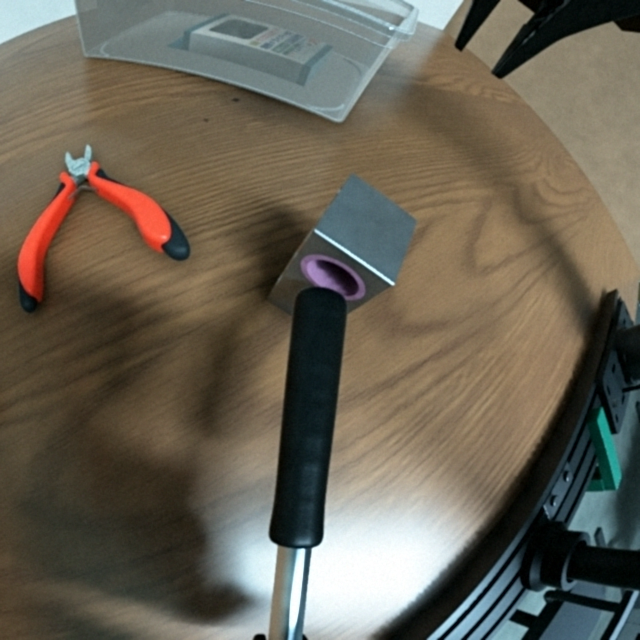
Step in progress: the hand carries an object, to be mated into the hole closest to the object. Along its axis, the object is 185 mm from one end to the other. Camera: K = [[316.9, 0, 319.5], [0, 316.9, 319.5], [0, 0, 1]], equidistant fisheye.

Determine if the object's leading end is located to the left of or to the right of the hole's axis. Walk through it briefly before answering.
Leading end at x=322, y=294, hole at x=332, y=278
Gap along the axis ≈ 7.7 mm
Pushed straight in, it lands at x=330, y=278
Its miss has a component of 1.7 px to the left
Scale that way ≈ 2.7 px/mm
Offset = 1.7 / 2.7 = 0.6 mm
Answer: left
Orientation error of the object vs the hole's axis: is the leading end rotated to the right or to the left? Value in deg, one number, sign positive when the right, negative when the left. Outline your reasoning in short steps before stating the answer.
Leading end at x=322, y=294
50 mm back along its center line: x=306, y=436
If it were straight, that would be at x=256, y=421
The difference has a component of 51.1 px to the right
At about 3.28 px/mm, that's 51.1 / 3.28 = 15.6 mm
Its back end leans asin(15.6 / 50) = 18° that way, so its leading end points to the left
Answer: -18
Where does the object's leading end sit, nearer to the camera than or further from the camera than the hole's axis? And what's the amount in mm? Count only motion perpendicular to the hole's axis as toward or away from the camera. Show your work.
Leading end at x=322, y=294, hole at x=332, y=278
Gap along the axis ≈ 7.7 mm
Pushed straight in, it lands at x=330, y=278
Its miss has a component of 0.7 px further from the camera
Scale that way ≈ 1.47 px/mm
Offset = 0.7 / 1.47 = 0.5 mm
Answer: further, 0.5 mm
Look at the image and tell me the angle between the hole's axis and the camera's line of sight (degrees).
57 degrees
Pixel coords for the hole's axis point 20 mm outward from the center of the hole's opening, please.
x=309, y=322
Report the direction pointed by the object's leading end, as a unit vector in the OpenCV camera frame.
[0.10, -0.89, 0.44]
